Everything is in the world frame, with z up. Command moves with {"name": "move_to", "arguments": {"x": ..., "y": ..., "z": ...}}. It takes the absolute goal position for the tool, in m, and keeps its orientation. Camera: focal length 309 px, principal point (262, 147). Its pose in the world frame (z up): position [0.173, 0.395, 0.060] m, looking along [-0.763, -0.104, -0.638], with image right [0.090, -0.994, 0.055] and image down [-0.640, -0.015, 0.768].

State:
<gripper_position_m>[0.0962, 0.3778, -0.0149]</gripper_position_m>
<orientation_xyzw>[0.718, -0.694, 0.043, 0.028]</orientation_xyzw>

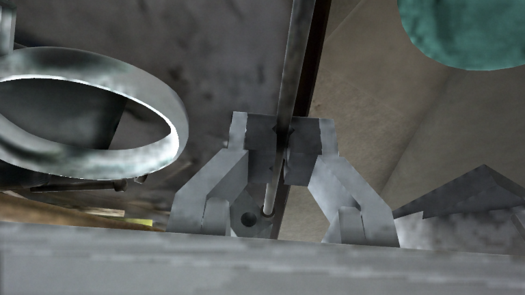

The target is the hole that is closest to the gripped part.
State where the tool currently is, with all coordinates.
[0.0962, 0.3778, -0.0149]
